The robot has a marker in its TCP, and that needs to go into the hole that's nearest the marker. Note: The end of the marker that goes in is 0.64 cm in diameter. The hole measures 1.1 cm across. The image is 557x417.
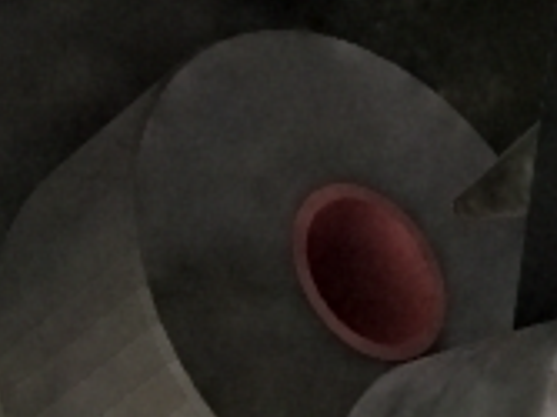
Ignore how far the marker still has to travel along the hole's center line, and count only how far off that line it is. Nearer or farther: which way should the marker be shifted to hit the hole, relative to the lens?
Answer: Nearer
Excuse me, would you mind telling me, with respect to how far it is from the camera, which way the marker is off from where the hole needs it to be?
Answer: Too far from the camera
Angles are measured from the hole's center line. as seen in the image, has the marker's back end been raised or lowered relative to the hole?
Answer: it's been lowered.
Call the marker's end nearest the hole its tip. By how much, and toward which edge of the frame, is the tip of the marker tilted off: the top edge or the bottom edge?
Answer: 8° toward the top edge
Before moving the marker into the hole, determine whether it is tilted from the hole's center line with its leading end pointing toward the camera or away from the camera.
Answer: away
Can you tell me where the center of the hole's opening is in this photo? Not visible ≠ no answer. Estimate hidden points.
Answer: [370, 270]
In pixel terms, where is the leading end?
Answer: [457, 210]
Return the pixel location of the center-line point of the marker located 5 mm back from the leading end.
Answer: [504, 189]
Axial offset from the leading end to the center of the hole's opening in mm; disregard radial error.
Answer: 8 mm
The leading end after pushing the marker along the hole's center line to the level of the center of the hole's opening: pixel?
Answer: [387, 262]
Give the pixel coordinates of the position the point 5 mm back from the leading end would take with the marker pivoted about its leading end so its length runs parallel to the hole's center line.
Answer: [505, 175]
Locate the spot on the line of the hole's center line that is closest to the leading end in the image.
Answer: [441, 218]
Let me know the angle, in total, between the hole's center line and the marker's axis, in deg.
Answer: 12°
